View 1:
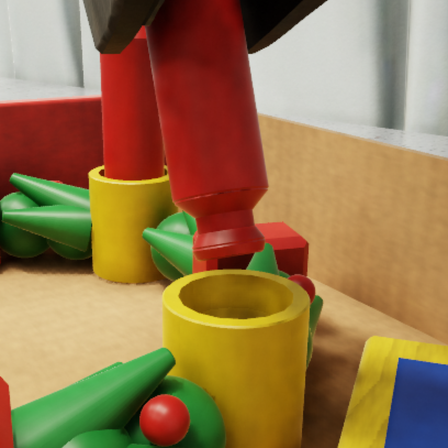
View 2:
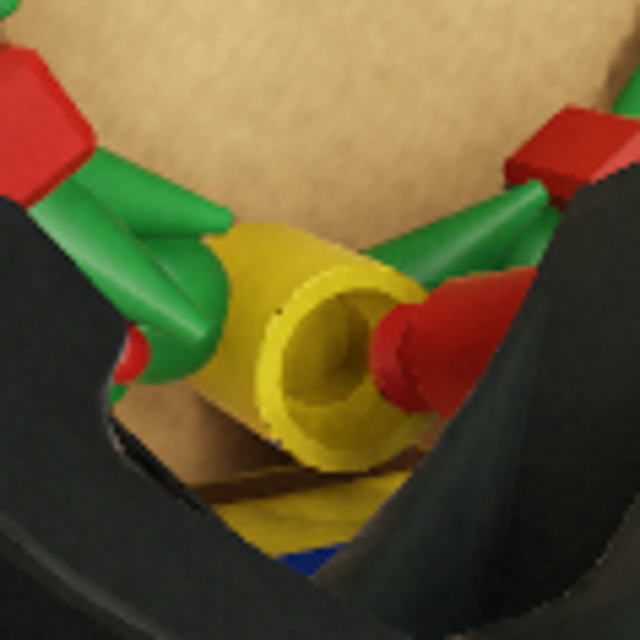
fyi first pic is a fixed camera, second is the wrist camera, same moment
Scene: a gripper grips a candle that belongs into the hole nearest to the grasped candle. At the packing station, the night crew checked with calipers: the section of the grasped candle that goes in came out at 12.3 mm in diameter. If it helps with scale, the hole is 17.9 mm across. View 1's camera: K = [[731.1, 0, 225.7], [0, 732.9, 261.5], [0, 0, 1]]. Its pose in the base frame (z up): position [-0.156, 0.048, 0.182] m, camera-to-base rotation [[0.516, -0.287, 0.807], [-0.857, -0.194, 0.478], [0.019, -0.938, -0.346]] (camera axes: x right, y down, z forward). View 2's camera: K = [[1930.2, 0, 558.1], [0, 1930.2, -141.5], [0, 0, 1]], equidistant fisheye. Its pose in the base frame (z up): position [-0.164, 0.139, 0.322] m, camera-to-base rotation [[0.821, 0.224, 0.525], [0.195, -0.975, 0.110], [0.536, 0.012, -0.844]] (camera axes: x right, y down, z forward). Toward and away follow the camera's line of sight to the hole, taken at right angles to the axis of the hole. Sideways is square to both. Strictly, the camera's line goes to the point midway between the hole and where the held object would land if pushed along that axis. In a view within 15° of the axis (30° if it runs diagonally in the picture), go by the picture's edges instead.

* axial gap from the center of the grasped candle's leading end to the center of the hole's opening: 5.3 mm
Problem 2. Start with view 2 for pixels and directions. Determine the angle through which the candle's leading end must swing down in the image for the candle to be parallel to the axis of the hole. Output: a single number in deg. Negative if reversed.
-21
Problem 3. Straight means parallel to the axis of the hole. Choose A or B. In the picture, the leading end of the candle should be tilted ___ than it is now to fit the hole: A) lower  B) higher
B
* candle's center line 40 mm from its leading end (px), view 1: x=192, y=14
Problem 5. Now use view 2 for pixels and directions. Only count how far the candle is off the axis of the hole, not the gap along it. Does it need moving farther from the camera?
No.
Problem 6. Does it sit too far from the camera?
Yes.
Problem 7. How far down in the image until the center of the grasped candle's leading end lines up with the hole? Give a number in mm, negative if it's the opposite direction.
3.5
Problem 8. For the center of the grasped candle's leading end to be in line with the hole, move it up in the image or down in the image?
down
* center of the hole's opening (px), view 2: x=356, y=369
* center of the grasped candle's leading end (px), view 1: x=230, y=256
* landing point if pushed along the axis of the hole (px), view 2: x=382, y=348
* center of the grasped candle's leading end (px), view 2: x=404, y=359
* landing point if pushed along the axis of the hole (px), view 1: x=229, y=286
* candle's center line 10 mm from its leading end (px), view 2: x=467, y=352
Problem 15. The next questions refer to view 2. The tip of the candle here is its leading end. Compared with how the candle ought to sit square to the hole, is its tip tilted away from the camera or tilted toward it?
Toward it
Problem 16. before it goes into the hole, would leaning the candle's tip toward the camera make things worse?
yes
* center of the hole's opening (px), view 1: x=236, y=294
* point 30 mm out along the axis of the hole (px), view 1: x=240, y=107
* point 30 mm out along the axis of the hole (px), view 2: x=494, y=442
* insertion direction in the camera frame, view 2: [-0.54, -0.01, 0.84]
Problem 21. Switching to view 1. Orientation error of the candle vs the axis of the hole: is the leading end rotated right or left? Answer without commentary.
right
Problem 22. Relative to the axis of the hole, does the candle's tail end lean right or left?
left
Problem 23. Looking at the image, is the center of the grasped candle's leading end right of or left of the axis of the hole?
left
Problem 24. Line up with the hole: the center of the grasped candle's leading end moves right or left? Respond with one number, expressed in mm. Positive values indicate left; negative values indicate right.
-1.1
